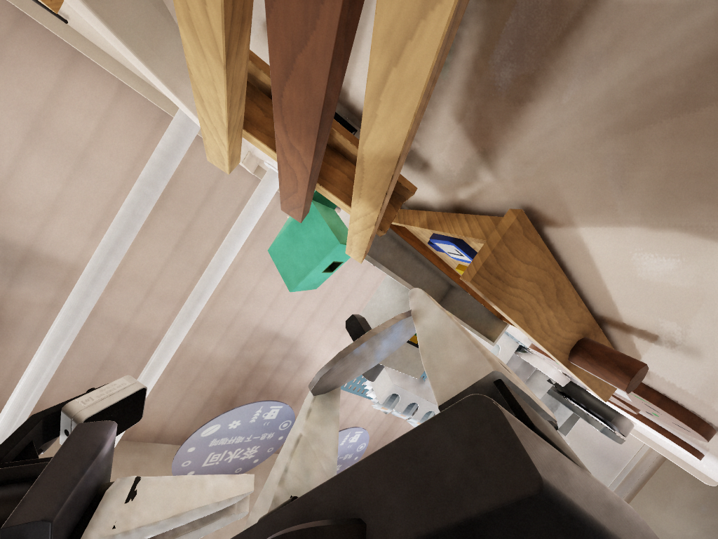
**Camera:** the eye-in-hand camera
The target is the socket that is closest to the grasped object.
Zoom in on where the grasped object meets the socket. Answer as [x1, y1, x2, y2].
[250, 210, 410, 370]
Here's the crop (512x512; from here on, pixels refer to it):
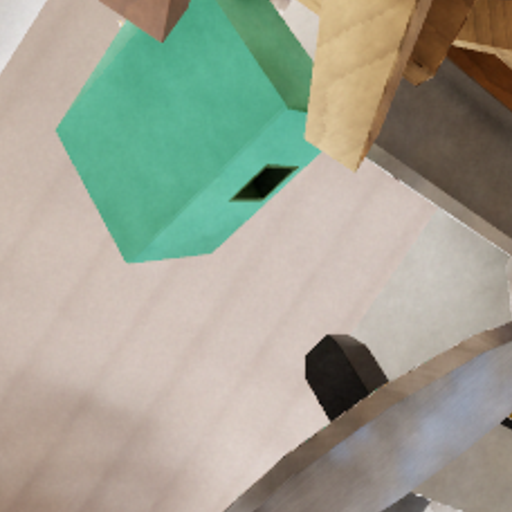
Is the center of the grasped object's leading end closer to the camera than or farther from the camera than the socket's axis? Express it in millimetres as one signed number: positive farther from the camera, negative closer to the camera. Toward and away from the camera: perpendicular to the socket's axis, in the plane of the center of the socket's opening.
0.1
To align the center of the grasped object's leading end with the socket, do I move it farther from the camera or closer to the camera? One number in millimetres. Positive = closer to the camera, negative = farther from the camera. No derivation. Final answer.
0.1
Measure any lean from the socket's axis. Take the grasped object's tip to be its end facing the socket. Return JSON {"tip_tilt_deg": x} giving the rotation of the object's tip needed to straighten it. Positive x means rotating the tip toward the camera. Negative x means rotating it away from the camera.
{"tip_tilt_deg": 13}
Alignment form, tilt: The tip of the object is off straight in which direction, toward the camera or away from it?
The tip is off straight by 13° away from the camera.
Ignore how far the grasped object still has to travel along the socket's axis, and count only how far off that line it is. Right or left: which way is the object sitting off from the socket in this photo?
left
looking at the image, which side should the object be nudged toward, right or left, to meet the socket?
right
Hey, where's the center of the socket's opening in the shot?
[264, 183]
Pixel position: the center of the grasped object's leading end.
[325, 344]
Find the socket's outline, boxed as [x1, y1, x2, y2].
[232, 167, 294, 198]
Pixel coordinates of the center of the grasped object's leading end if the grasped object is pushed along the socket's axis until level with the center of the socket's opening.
[237, 200]
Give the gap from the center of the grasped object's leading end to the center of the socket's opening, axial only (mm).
35.4
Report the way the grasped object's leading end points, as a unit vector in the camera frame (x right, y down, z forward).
[-0.51, -0.70, 0.50]
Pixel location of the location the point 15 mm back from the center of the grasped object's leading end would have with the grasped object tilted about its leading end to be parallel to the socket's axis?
[367, 412]
